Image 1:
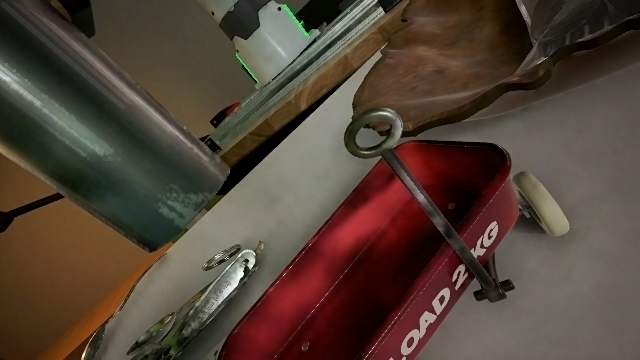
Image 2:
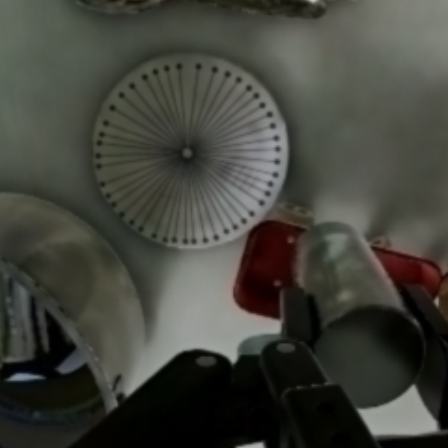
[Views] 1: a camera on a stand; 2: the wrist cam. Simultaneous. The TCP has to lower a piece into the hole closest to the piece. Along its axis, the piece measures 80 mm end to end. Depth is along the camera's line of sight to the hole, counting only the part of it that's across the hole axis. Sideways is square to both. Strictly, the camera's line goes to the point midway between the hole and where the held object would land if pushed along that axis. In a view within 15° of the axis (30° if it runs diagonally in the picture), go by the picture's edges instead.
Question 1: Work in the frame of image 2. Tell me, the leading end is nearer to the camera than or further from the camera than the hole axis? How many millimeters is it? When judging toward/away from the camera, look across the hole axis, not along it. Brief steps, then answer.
Image 2: leading end at [330, 260], hole at [340, 288]
Image 1: leading end at [191, 207], hole at [343, 264]
Let g be the gap along the axis, d the offset away from image 2's camera, and s the offset to the right in image 2
s ≈ 0.1 mm
In image 2 it looks -11.9 mm out along the axis: 0.41 g + 0.91 d = -11.9
In image 1 it looks 43.8 mm out along the axis: 0.8 g - 0.49 d + 0.35 s = 43.8
Solving: g = 36.6 mm, d = -29.6 mm
Final answer: Nearer, 29.6 mm
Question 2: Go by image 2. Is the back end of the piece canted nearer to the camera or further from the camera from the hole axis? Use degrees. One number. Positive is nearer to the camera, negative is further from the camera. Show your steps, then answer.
If it were straight, the piece would be seen about 21° from end-on
It's seen about 21° from end-on
Its back end leans 21 - 21 = 0°
Final answer: 0
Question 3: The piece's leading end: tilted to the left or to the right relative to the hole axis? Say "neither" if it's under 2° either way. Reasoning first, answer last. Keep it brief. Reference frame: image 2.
Leading end at [330, 260]
50 mm back along its center line: [350, 312]
If it were straight, that would be at [349, 313]
The difference has a component of 1.7 px to the right
At about 3.19 px/mm, that's 1.7 / 3.19 = 0.5 mm
Its back end leans asin(0.5 / 50) = 1° that way, so its leading end points to the left
Final answer: neither
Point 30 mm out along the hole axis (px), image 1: [267, 195]
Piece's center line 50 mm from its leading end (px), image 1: [17, 69]
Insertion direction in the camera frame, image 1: [0.64, 0.66, 0.39]
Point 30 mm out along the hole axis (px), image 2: [349, 315]
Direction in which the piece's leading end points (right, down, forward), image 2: [-0.01, -0.24, 0.97]
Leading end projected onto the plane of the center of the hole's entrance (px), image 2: [321, 233]
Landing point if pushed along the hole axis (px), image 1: [278, 274]
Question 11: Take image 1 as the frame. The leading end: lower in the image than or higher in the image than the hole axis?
Lower
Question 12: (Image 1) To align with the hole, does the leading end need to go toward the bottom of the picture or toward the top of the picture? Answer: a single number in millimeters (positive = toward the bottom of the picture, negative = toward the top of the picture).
-14.6
